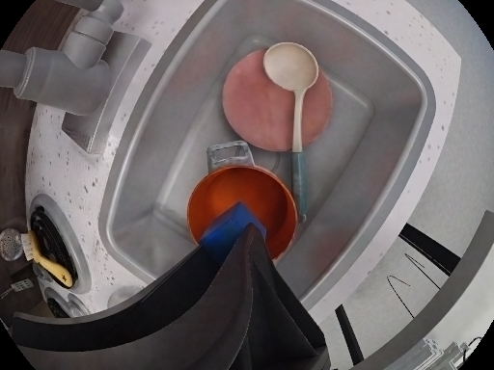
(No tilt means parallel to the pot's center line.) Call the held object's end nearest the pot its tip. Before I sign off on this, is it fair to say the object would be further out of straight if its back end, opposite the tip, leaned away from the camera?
Yes
